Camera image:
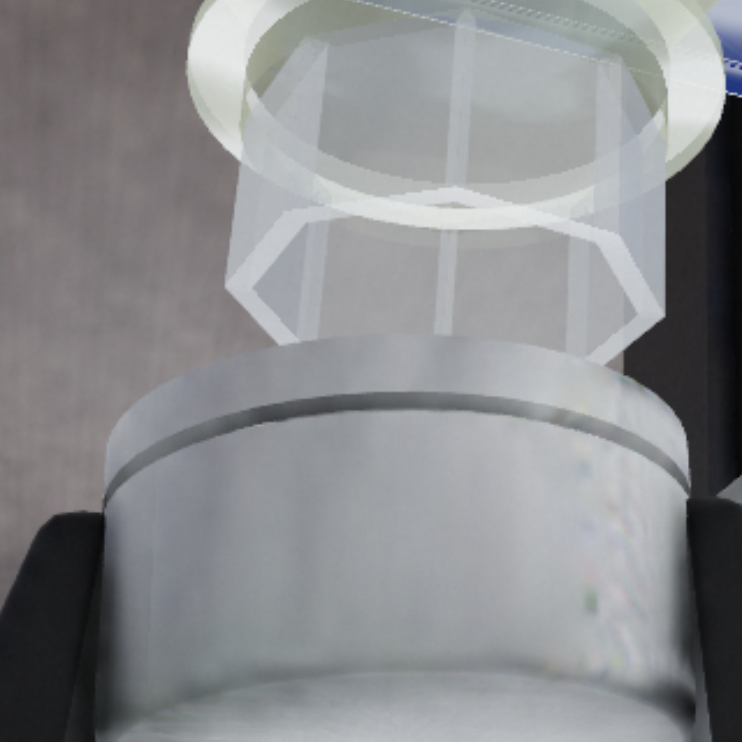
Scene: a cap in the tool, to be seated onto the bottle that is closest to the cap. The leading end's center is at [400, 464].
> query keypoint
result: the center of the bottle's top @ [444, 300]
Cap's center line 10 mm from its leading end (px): [401, 644]
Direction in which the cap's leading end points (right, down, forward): [-0.04, -0.87, 0.49]
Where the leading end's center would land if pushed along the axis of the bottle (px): [412, 298]
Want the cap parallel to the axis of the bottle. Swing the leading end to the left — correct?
No
